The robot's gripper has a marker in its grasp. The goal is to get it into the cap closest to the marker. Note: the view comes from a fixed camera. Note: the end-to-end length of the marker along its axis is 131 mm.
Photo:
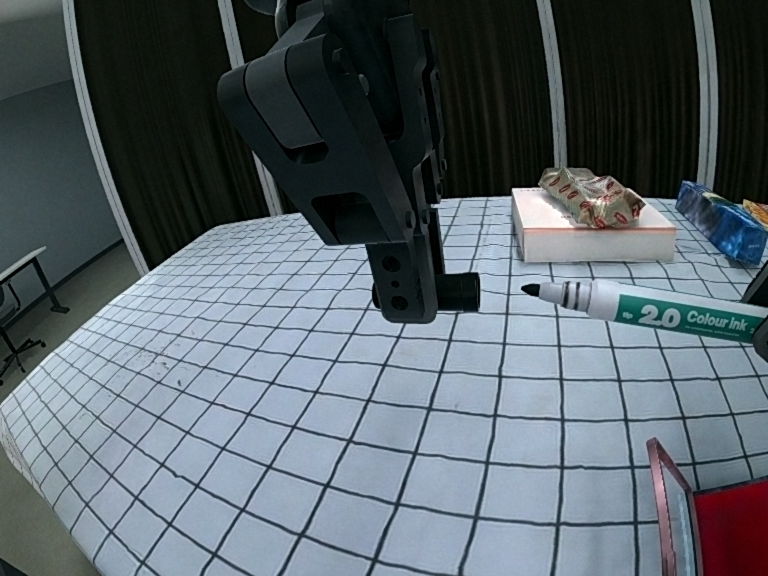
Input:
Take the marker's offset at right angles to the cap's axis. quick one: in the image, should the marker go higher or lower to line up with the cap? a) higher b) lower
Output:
b
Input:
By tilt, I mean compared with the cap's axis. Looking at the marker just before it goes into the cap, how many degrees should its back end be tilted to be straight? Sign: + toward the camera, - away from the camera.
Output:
-7°
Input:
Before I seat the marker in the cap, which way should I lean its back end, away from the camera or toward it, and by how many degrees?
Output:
Away from the camera, by 7 degrees.
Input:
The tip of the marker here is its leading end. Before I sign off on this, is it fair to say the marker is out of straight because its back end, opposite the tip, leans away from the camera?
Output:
No
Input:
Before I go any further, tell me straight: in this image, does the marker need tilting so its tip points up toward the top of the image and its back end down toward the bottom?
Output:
No
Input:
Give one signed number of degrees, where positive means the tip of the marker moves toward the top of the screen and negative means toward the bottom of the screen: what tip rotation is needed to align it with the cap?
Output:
-9
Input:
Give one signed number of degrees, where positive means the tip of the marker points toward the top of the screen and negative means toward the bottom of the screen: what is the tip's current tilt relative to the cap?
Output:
9
